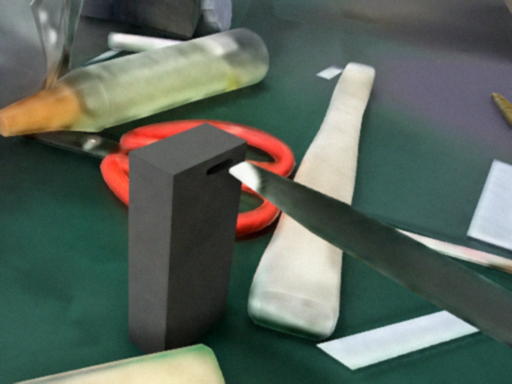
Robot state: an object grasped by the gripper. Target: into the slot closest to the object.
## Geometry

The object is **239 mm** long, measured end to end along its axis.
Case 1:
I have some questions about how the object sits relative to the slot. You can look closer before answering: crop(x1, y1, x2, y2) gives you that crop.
crop(180, 60, 390, 270)
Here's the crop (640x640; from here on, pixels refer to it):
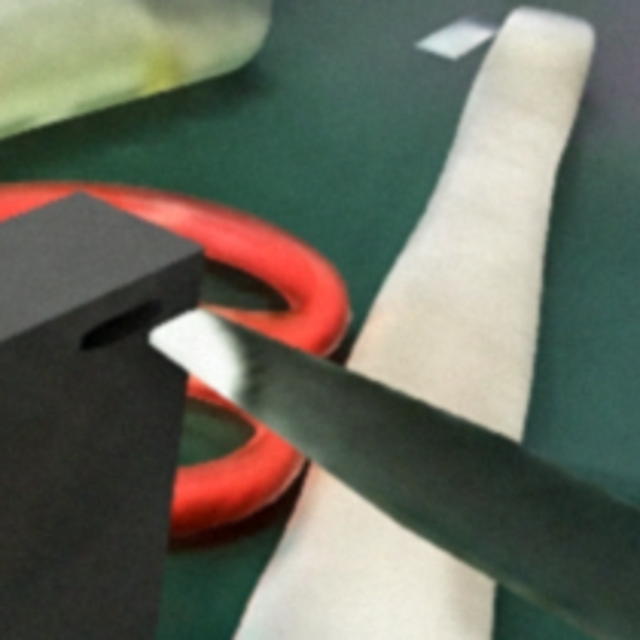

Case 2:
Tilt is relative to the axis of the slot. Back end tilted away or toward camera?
away

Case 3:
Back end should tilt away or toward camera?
toward

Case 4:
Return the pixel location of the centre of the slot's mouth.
x=122, y=326

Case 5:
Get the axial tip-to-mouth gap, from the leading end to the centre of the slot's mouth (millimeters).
2.7 mm

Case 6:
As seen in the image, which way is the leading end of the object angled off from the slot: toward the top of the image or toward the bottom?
top

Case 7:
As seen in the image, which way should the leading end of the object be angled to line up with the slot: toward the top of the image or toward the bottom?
bottom

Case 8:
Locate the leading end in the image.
x=175, y=324

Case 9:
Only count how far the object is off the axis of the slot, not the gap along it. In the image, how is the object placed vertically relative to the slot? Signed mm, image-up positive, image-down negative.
+2.5 mm

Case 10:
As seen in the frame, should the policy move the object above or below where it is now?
Below

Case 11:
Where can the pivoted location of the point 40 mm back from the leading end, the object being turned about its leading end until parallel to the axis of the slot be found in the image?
x=529, y=495

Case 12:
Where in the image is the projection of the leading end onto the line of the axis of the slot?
x=143, y=336

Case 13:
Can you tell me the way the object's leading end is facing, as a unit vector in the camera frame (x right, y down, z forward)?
[-0.78, -0.45, 0.44]

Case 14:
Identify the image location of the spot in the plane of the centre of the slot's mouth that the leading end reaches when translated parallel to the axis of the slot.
x=154, y=314

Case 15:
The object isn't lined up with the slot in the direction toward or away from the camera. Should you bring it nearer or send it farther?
Nearer
